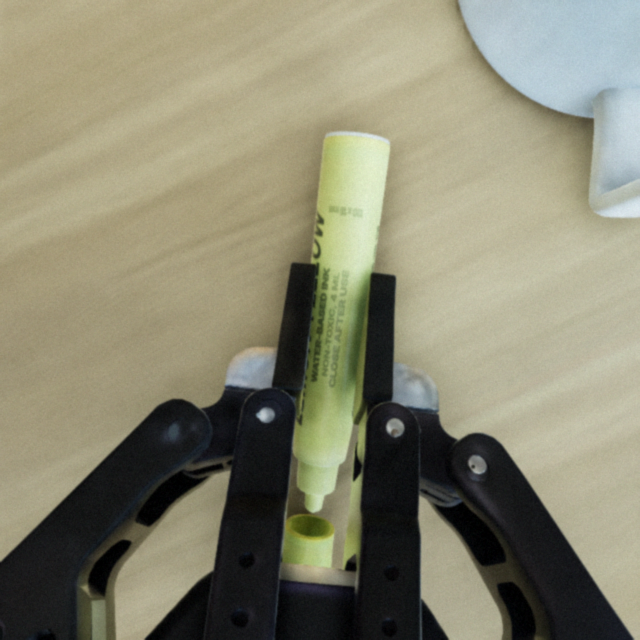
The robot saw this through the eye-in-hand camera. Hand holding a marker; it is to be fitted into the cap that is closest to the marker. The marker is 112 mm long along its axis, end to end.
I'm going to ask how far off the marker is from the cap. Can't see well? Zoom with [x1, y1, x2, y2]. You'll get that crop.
[240, 390, 420, 570]
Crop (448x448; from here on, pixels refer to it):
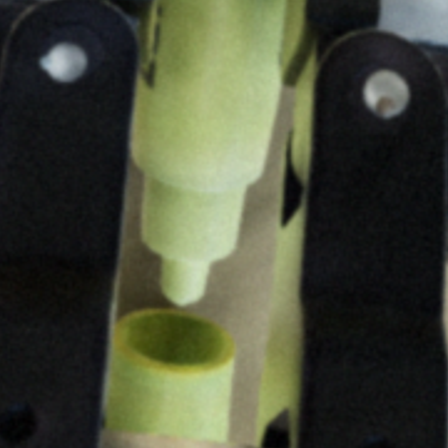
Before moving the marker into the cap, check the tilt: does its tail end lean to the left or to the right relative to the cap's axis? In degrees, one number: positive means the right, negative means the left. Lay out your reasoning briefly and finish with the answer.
Leading end at [180, 305]
30 mm back along its center line: [207, 77]
If it were straight, that would be at [213, 72]
The difference has a component of 4.9 px to the left
At about 8.23 px/mm, that's 4.9 / 8.23 = 0.6 mm
Its tail end leans asin(0.6 / 30) = 1° that way, so its leading end points to the right
=> -1
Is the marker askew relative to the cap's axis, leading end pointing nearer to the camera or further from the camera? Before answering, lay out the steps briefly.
Leading end at [180, 305]
30 mm back along its center line: [207, 77]
If it were straight, that would be at [213, 72]
The difference has a component of 5.3 px nearer to the camera
At about 2.3 px/mm, that's 5.3 / 2.3 = 2.3 mm
Its tail end leans asin(2.3 / 30) = 4° that way, so its leading end points further from the camera
=> further
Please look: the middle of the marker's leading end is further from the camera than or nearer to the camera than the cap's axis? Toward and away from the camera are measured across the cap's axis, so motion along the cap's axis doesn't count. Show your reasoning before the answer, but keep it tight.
Leading end at [180, 305], cap at [174, 338]
Gap along the axis ≈ 5.4 mm
Pushed straight in, it lands at [174, 346]
Its miss has a component of 8.4 px nearer to the camera
Scale that way ≈ 3.94 px/mm
Offset = 8.4 / 3.94 = 2.1 mm
=> nearer
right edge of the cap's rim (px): [224, 346]
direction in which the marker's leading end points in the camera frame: [-0.11, 0.98, 0.16]
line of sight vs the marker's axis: 60°
